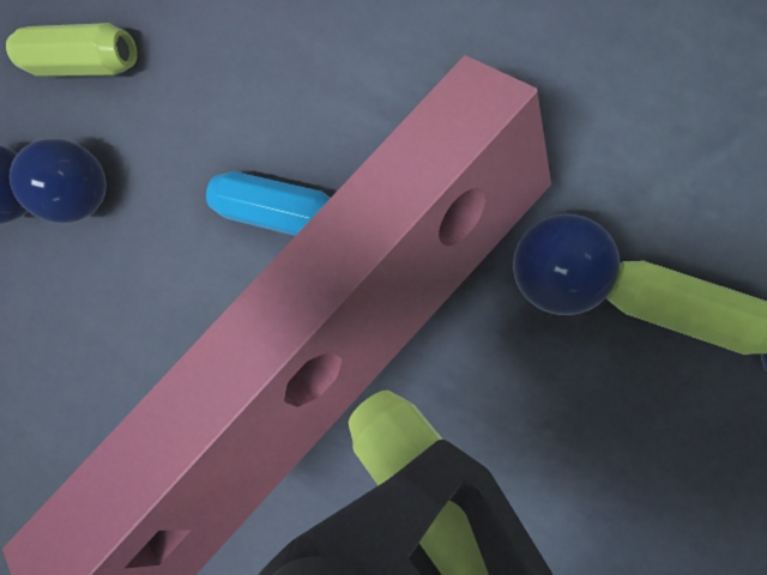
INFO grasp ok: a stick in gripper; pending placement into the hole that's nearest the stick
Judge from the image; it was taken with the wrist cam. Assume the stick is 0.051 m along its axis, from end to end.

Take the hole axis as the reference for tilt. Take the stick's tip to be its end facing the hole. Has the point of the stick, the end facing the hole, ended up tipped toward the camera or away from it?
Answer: Toward the camera

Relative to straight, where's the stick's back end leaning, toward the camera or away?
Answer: It's leaning away from the camera.

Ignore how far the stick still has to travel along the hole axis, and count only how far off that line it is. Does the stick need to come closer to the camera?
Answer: No.

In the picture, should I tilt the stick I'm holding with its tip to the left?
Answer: Yes

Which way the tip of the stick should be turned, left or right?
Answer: It should be turned to the left.

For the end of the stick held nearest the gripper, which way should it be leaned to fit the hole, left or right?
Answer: right

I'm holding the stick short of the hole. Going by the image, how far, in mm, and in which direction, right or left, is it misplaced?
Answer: 5.9 mm, right

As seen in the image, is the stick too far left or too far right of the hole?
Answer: Too far right
